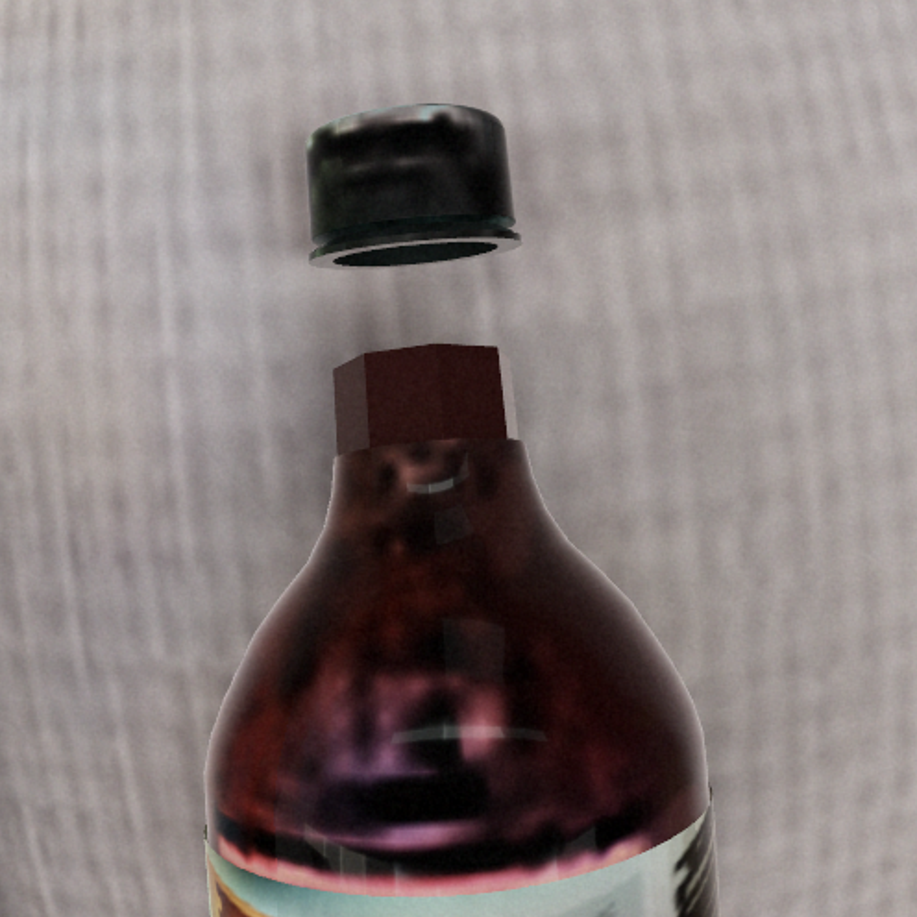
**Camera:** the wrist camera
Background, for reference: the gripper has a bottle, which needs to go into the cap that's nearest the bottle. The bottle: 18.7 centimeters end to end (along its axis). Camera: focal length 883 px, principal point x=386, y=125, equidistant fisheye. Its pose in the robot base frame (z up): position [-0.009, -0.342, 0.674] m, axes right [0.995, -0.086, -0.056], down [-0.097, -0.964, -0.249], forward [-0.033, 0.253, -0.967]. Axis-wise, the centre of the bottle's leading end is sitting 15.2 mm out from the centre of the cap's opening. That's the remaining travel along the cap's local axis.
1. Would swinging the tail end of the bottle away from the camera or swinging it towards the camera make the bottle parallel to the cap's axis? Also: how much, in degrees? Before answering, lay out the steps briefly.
If it were straight, the bottle would be seen about 90° from end-on
It's seen about 77° from end-on
Its tail end leans 90 - 77 = 13° towards the camera, so its leading end points away from the camera
Answer: away, 13°
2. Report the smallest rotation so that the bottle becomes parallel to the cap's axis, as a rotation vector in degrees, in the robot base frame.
[14, 0, 0]
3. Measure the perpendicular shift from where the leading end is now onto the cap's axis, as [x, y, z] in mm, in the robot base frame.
[0.4, 0.0, -1.8]
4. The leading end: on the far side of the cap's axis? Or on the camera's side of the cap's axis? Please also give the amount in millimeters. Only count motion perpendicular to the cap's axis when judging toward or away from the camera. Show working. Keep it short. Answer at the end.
Leading end at x=422, y=365, cap at x=415, y=255
Gap along the axis ≈ 15.2 mm
Pushed straight in, it lands at x=412, y=254
Its miss has a component of 1.5 px towards the camera
Scale that way ≈ 0.85 px/mm
Offset = 1.5 / 0.85 = 1.8 mm
Answer: camera's side, 1.8 mm
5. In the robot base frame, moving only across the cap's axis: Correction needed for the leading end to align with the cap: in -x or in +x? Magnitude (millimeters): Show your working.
Move right ≈ 0.4 mm, along [1.00, 0.00, -0.02]
Move away from the camera ≈ 1.8 mm, along [-0.02, -0.01, -1.00]
x: 0.4 × 1.0 + 1.8 × -0.02 = 0.4 mm
Answer: +x, 0.4 mm
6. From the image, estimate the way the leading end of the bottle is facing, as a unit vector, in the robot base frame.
[0.00, 0.97, -0.24]
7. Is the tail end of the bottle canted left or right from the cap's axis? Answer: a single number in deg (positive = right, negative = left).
0
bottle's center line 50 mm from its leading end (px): x=452, y=736
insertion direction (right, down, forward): [-0.09, -0.96, 0.26]
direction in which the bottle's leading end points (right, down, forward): [-0.07, -0.87, 0.48]
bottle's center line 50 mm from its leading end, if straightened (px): x=453, y=711
